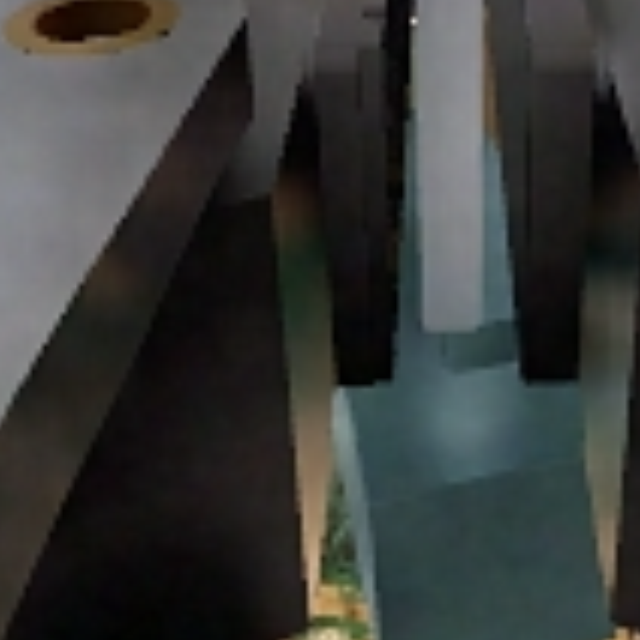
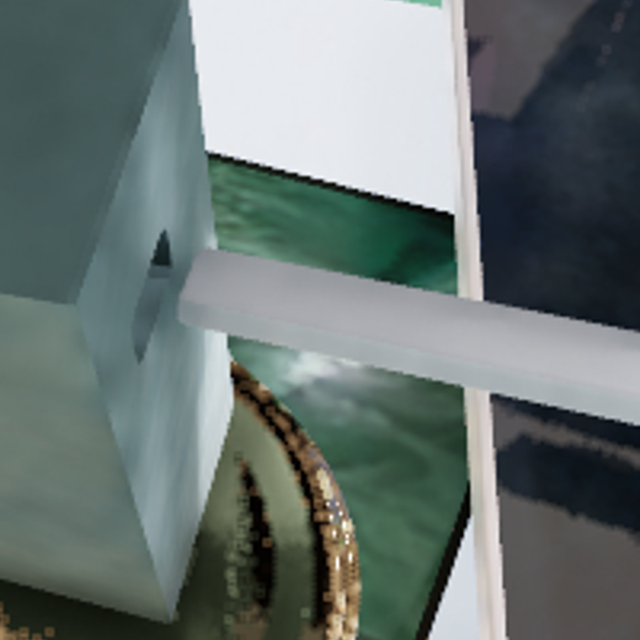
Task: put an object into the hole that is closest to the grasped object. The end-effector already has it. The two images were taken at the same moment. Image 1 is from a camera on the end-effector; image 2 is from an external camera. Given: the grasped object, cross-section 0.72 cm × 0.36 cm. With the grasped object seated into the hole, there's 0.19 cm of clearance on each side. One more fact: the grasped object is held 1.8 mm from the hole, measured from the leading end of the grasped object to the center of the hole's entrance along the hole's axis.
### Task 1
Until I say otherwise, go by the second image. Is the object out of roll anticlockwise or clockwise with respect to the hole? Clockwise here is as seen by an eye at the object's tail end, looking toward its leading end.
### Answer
clockwise
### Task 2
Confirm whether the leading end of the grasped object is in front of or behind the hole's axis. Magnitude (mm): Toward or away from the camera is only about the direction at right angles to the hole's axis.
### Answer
behind, 4.3 mm
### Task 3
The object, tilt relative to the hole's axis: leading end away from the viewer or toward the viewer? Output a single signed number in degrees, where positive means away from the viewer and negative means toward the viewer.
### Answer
-2.7
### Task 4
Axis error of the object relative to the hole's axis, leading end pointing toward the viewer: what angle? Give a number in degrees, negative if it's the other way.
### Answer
2.7
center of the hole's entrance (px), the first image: (484, 345)
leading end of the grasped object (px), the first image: (451, 323)
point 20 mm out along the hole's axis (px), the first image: (485, 218)
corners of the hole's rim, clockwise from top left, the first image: (434, 332), (518, 316), (535, 358), (448, 376)
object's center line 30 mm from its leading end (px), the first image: (449, 112)
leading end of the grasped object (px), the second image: (186, 283)
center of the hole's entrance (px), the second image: (152, 296)
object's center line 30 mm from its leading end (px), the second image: (560, 361)
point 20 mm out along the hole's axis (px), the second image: (400, 335)
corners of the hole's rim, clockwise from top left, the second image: (165, 220), (173, 267), (139, 371), (129, 328)
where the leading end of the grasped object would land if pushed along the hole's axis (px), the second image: (166, 280)
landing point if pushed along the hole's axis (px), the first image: (451, 334)
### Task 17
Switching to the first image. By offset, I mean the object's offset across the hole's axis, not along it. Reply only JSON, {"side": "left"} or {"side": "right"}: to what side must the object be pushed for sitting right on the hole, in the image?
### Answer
{"side": "right"}
